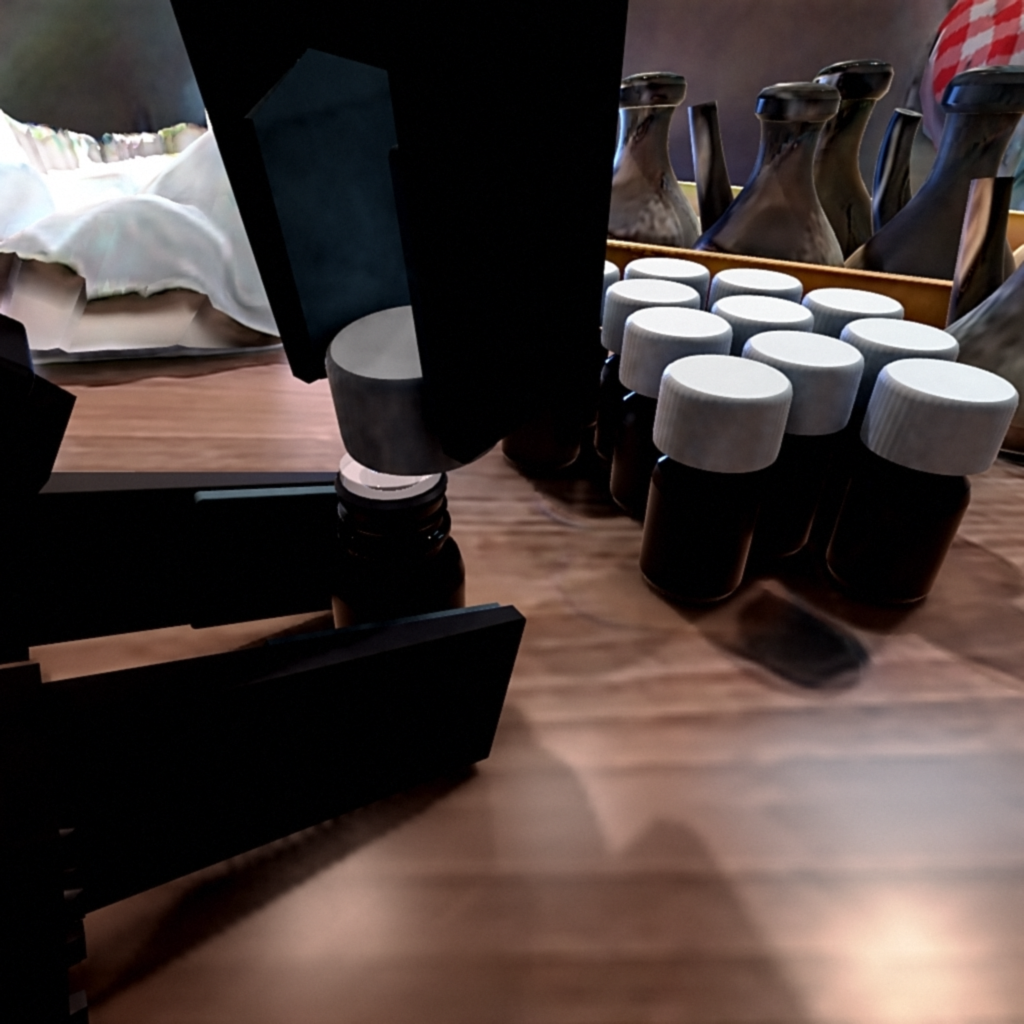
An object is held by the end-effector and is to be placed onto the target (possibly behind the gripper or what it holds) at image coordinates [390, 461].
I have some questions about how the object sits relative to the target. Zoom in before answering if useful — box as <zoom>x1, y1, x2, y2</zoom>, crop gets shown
<zoom>280, 280, 590, 590</zoom>
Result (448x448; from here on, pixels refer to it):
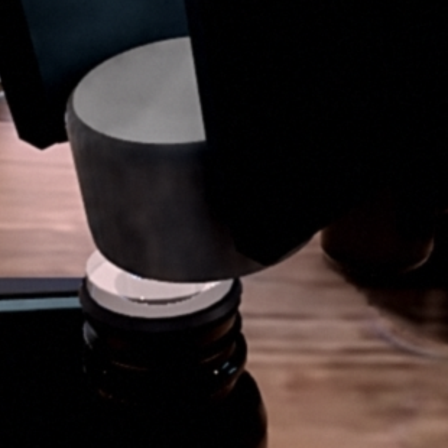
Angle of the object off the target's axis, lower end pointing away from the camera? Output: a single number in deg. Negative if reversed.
+7
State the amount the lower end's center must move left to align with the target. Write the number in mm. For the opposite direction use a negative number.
+6.0
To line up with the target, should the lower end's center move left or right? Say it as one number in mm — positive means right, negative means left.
-6.0
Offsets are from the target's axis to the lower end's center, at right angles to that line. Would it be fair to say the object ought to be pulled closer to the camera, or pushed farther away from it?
pulled
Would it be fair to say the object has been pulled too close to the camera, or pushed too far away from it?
pushed
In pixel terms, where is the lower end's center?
(209,212)
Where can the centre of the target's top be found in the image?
(159,262)
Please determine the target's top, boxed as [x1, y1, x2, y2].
[85, 230, 232, 299]
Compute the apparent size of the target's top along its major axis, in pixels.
148 px
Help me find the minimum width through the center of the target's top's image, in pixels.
69 px
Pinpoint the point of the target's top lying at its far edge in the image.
(159,230)
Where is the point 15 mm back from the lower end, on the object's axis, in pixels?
(190,93)
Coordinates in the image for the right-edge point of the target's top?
(233,259)
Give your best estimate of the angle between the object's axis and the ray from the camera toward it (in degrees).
57°
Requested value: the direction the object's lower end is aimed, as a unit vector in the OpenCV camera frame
[0.05, 0.76, 0.64]
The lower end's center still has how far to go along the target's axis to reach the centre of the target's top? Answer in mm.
5.7 mm
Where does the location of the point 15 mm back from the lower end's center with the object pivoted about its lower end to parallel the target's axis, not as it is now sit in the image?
(204,85)
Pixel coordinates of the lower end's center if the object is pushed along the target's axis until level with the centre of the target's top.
(211,256)
